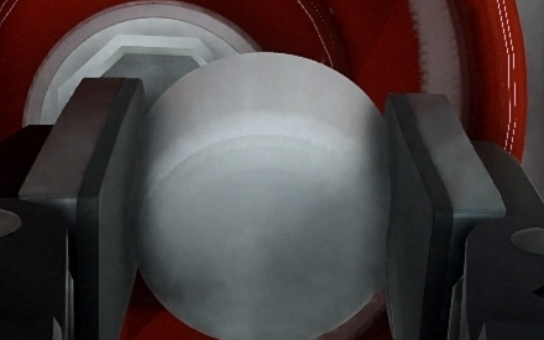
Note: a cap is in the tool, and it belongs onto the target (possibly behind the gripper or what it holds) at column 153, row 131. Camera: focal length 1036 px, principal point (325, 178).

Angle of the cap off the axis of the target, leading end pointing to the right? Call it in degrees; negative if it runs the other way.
4.9

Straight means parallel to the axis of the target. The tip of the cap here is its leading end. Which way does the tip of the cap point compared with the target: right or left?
Right

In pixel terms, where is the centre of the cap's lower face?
(265, 176)

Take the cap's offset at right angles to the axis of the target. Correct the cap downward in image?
No

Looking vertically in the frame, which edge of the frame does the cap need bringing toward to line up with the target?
The top edge

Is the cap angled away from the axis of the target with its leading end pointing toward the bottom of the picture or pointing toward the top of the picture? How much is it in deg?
25.7° up

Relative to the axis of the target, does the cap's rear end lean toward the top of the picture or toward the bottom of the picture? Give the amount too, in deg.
25.7° down

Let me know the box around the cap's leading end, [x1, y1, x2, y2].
[131, 52, 396, 286]

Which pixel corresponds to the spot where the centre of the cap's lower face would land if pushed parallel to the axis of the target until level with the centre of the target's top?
(258, 173)

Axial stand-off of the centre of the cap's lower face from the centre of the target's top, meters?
Unclear from nearly end-on: about 0.0000 to 0.0130 m. A look from the side would settle it.

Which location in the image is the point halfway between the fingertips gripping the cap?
(265, 156)

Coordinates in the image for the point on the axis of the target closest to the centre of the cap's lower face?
(152, 130)

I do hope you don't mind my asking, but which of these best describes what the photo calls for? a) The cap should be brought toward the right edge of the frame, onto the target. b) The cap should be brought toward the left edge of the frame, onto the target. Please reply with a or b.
b

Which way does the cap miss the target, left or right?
right

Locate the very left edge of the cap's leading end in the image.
(131, 171)
